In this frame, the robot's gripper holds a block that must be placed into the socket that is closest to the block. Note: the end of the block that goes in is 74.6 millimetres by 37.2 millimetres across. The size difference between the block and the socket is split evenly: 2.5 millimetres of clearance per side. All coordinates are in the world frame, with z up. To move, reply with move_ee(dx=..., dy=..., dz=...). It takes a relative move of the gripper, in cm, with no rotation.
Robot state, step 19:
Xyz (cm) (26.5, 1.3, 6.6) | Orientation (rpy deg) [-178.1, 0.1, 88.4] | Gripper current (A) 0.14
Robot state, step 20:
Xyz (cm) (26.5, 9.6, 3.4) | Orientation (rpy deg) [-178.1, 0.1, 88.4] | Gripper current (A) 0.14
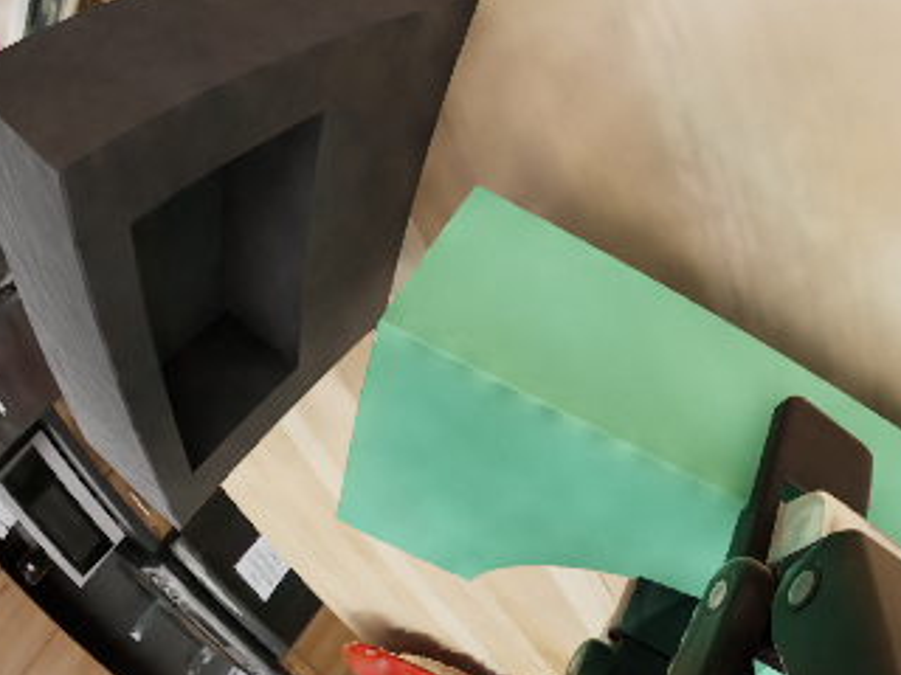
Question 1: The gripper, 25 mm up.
move_ee(dx=0.0, dy=0.0, dz=2.5)
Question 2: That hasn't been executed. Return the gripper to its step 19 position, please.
move_ee(dx=0.0, dy=-8.3, dz=3.2)
